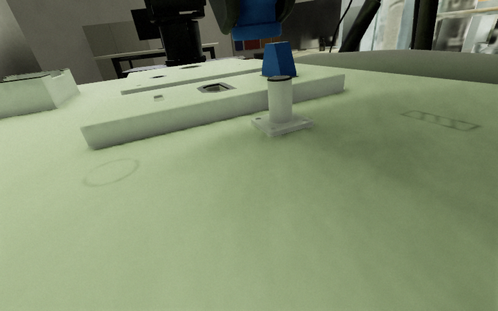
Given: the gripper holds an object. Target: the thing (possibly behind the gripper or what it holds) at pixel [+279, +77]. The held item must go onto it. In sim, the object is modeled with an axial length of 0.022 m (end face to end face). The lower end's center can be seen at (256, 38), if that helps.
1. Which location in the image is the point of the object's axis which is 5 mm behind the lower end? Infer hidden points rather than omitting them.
(255, 18)
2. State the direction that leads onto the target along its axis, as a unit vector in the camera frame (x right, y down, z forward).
[0.10, 0.87, 0.48]
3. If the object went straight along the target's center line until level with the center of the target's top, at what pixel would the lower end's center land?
(260, 80)
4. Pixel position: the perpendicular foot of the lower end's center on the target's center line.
(278, 35)
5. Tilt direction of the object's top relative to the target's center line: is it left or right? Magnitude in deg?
0°
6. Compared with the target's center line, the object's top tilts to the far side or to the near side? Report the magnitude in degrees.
2° to the near side
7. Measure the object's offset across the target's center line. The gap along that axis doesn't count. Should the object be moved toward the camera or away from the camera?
away from the camera
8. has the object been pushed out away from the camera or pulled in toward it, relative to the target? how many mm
pulled in toward the camera, 3.4 mm
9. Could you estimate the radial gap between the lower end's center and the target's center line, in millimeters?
7.3
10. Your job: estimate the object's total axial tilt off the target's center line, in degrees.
2
